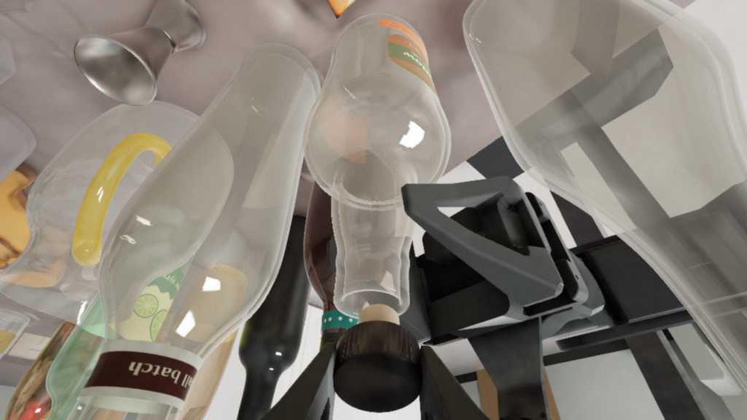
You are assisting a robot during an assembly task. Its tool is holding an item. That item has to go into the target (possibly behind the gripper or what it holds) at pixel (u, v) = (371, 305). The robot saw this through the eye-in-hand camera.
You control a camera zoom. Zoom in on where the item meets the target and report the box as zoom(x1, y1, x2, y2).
zoom(280, 260, 440, 420)
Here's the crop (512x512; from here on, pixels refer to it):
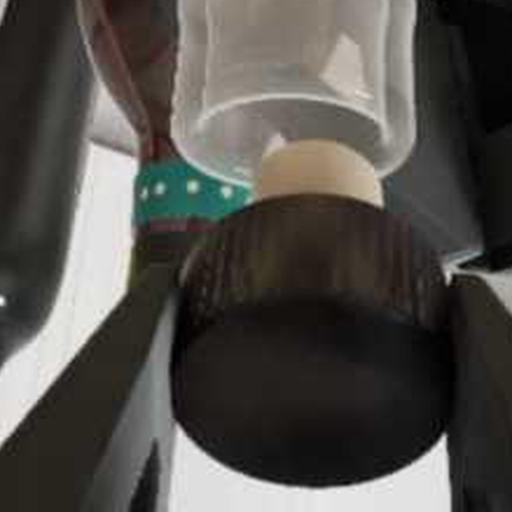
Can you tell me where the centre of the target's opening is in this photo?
[292, 143]
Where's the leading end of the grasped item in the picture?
[316, 185]
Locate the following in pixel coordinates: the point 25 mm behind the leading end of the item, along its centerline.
[312, 377]
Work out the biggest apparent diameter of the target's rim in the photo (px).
188 px
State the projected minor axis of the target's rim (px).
82 px
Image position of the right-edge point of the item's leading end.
[380, 187]
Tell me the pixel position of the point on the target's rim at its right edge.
[386, 145]
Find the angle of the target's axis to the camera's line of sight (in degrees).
65 deg
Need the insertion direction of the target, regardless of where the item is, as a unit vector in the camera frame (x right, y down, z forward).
[0.03, -0.75, 0.67]
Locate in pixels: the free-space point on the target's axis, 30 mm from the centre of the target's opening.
[283, 421]
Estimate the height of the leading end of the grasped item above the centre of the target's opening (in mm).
5.2 mm
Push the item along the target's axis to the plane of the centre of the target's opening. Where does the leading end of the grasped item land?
[316, 143]
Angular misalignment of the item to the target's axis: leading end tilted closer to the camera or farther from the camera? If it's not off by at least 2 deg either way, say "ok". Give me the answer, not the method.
Farther
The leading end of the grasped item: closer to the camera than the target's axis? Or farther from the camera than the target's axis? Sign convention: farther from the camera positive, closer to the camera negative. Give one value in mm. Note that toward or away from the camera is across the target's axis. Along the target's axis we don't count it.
-0.1
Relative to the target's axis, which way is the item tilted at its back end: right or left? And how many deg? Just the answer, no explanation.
0 deg
